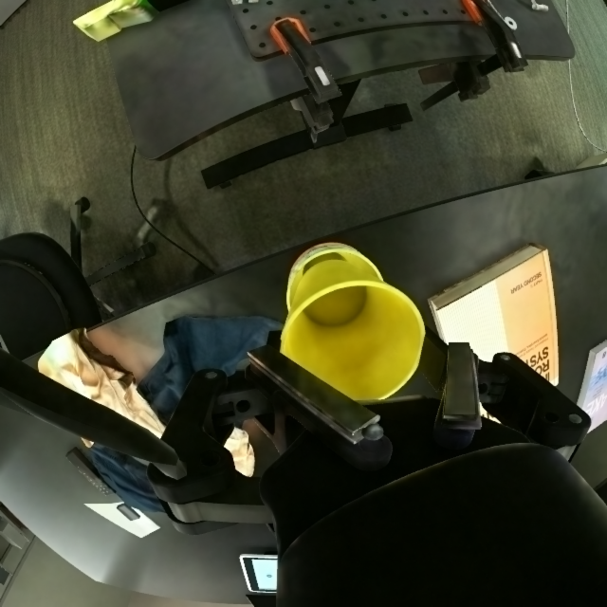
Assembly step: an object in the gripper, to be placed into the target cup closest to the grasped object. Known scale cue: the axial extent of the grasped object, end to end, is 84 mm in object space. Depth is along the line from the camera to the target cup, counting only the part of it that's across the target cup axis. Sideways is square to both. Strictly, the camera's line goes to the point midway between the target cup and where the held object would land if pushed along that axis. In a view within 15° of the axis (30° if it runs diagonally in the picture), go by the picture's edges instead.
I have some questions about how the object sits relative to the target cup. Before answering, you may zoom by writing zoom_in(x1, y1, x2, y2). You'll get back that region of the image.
zoom_in(260, 180, 470, 390)
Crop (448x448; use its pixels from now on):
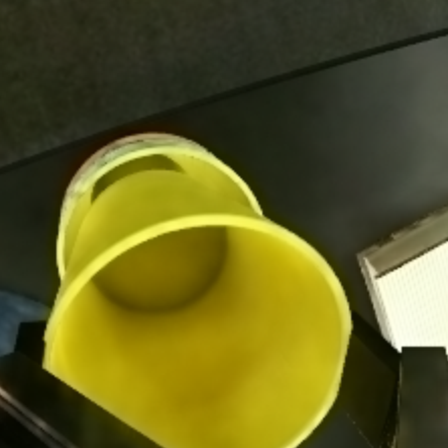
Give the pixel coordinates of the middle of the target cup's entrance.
(164, 254)
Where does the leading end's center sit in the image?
(155, 244)
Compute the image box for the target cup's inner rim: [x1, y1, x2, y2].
[63, 154, 260, 345]
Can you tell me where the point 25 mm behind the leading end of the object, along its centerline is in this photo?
(165, 272)
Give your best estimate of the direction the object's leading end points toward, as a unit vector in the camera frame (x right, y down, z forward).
[-0.05, -0.39, 0.92]
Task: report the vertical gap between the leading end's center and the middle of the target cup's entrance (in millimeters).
3.0
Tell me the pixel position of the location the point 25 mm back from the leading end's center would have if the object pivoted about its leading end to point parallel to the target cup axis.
(163, 266)
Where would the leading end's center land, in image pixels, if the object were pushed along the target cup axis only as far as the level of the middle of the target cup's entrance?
(154, 241)
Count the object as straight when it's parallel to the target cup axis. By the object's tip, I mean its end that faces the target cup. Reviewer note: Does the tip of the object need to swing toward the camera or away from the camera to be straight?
The tip needs to swing 5° away from the camera.
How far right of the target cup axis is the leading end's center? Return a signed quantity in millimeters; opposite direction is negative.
-1.8
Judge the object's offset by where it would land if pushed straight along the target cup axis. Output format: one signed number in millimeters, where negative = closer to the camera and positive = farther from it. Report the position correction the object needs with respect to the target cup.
5.9
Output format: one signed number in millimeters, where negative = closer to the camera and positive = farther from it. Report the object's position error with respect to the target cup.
-5.9
